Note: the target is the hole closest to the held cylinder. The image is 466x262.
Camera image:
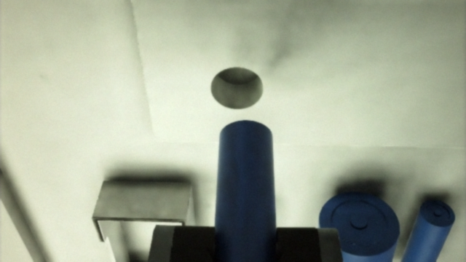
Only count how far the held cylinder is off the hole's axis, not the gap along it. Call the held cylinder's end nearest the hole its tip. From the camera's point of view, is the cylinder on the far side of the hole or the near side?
The far side
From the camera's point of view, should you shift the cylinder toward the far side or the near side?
The near side
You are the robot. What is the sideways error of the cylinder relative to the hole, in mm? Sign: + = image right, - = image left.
+3 mm
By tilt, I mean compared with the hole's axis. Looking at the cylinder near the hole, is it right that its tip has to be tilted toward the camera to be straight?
No
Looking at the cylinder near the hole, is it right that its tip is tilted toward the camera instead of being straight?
Yes
